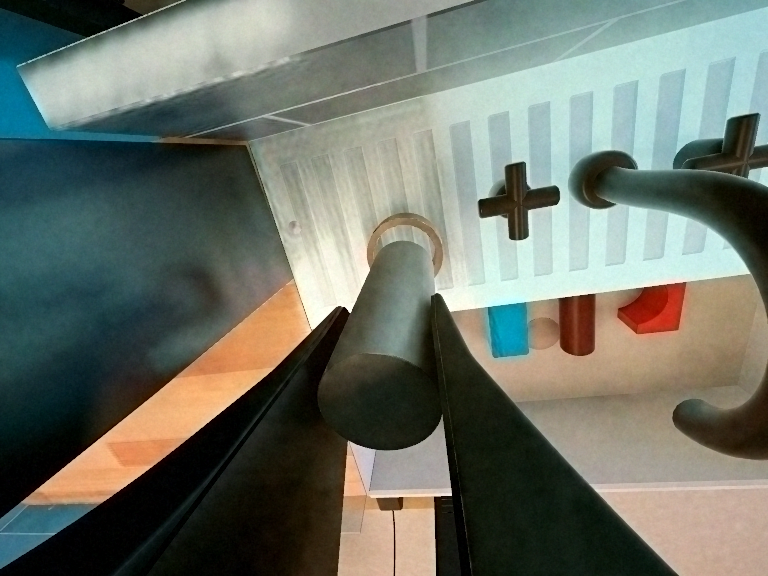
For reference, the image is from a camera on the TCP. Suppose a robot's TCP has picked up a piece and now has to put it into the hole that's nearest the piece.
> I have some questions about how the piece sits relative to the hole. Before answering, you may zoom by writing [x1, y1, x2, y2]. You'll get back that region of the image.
[250, 170, 530, 450]
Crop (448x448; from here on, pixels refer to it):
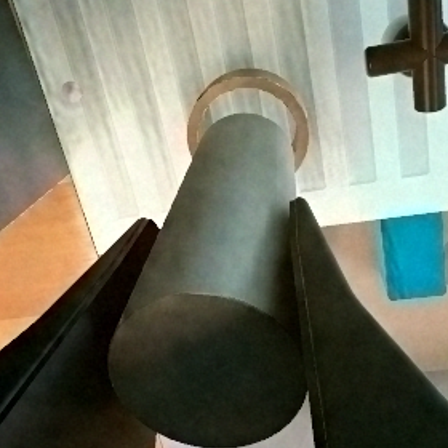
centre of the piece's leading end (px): (245,159)
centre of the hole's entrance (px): (247,138)
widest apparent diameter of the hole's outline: 99 px
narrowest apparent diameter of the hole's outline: 95 px
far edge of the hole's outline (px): (238,183)
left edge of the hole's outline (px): (198,129)
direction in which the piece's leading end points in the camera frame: [0.12, -0.40, 0.91]
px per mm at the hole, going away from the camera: 2.9
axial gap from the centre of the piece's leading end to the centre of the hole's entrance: 16.7 mm
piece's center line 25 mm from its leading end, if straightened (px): (238,192)
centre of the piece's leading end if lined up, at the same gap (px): (243,154)
